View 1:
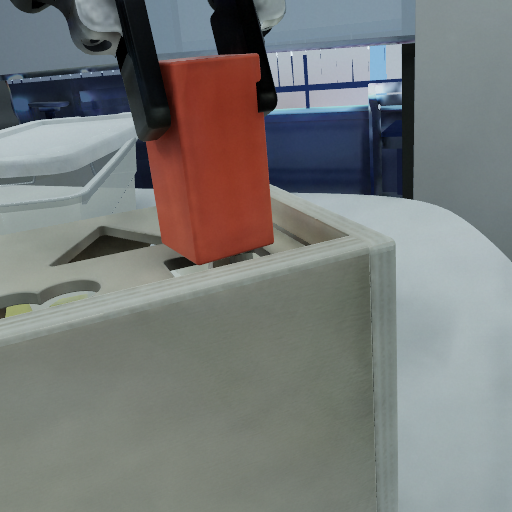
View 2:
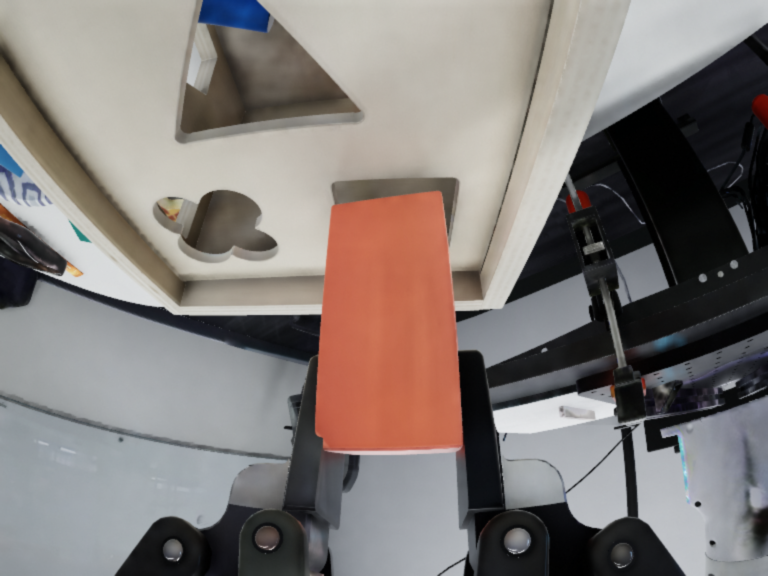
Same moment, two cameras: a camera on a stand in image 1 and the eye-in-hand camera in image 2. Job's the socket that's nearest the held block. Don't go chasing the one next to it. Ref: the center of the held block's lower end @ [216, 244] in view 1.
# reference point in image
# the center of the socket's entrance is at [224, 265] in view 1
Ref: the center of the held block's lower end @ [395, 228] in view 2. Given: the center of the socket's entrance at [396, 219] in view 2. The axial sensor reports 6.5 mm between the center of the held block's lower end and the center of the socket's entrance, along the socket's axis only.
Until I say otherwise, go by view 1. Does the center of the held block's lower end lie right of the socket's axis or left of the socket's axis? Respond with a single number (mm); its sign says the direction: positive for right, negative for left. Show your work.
Leading end at [216, 244], socket at [224, 265]
Gap along the axis ≈ 6.5 mm
Pushed straight in, it lands at [219, 261]
Its miss has a component of 4.9 px left
Scale that way ≈ 2.93 px/mm
Offset = 4.9 / 2.93 = 1.7 mm
So: -1.7

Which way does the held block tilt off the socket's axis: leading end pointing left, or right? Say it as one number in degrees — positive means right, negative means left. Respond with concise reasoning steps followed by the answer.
Leading end at [216, 244]
50 mm back along its center line: [199, 92]
If it were straight, that would be at [197, 92]
The difference has a component of 1.8 px right
At about 3.24 px/mm, that's 1.8 / 3.24 = 0.6 mm
Its tail end leans asin(0.6 / 50) = 1° that way, so its leading end points left
So: -1

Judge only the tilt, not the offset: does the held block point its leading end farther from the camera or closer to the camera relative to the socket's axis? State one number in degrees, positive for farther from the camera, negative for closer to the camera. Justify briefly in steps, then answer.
If it were straight, the held block would be seen about 71° from end-on
It's seen about 71° from end-on
Its tail end leans 71 - 71 = 0°
So: 0

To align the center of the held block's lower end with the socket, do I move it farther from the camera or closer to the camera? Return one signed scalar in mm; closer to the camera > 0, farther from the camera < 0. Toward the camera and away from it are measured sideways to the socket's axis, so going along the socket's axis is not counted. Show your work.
View 1: leading end at [216, 244], socket at [224, 265]
View 2: leading end at [395, 228], socket at [396, 219]
Let g be the gap along the axis, d the offset away from view 1's camera, and s the offset to the right in view 1
s ≈ -1.7 mm
In view 1 it looks 7.4 mm out along the axis: 0.93 g + 0.36 d = 7.4
In view 2 it looks 2.5 mm out along the axis: 0.79 g - 0.59 d + 0.17 s = 2.5
Solving: g = 6.4 mm, d = 3.9 mm
So: 3.9

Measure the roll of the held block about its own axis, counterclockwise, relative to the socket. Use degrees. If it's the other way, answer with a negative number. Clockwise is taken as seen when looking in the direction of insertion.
9

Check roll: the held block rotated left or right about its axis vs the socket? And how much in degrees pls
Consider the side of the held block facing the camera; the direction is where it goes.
9° right

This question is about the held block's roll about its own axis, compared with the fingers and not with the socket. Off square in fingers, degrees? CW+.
-7°

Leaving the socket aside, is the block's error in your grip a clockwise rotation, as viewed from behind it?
No
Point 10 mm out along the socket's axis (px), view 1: [221, 237]
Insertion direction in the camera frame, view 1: [0.10, 0.93, 0.35]
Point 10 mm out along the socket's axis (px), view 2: [397, 246]
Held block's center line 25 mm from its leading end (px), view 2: [397, 309]
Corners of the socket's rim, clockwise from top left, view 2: [330, 181], [460, 177], [449, 249], [347, 252]
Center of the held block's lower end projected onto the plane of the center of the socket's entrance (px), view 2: [394, 210]
